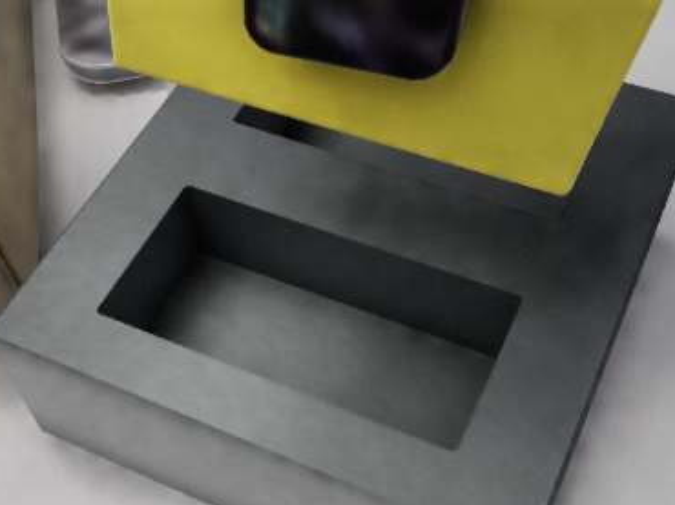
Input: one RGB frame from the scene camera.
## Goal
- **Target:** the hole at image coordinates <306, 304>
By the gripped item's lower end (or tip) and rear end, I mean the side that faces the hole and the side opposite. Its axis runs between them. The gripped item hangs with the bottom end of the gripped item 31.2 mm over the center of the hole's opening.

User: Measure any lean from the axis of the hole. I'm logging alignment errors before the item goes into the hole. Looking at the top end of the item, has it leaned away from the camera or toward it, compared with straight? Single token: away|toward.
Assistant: away
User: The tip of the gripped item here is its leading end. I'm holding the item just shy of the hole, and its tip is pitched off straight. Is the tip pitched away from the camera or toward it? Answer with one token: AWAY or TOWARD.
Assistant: TOWARD
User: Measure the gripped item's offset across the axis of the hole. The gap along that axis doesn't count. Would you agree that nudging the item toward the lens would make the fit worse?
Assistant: No
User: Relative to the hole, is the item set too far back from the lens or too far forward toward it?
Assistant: Too far back from the lens, 14.9 mm.
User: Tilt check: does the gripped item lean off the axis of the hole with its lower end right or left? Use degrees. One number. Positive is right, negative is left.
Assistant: -7
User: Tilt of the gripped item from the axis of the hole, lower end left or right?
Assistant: Left
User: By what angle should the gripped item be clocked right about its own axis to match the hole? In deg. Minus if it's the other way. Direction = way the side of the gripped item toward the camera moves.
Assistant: -7
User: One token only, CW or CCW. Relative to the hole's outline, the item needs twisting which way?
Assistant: CW
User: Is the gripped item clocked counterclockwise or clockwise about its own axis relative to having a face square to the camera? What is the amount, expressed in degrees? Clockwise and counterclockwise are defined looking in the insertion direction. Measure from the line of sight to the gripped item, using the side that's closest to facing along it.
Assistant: 10° clockwise
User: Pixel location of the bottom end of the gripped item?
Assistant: (363, 64)
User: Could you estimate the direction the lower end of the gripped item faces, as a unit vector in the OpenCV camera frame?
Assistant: [-0.06, 0.49, 0.87]
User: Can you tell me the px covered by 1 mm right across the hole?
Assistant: 6.5
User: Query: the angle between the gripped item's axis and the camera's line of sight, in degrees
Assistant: 54
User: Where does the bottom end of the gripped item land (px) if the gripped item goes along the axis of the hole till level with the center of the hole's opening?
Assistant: (356, 230)
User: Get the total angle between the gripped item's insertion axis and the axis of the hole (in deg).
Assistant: 7
